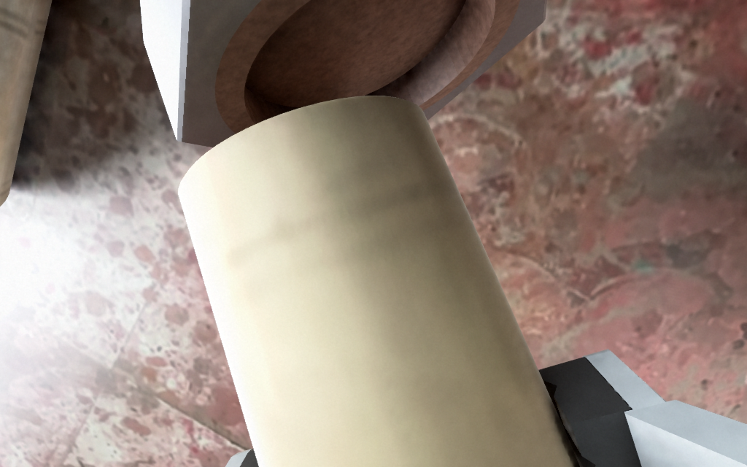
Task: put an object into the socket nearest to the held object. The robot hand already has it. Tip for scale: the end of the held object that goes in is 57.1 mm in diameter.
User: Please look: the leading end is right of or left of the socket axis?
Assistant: left
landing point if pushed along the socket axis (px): (291, 112)
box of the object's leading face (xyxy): [176, 92, 423, 208]
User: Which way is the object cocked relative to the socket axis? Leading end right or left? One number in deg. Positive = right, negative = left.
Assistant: 0
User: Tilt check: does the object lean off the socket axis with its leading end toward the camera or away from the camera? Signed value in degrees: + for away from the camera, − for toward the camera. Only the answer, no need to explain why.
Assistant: -2
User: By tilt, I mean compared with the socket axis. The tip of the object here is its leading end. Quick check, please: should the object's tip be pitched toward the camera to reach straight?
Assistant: No
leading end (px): (310, 163)
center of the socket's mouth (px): (371, 79)
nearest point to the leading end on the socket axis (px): (391, 131)
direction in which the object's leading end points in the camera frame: [-0.35, -0.93, 0.05]
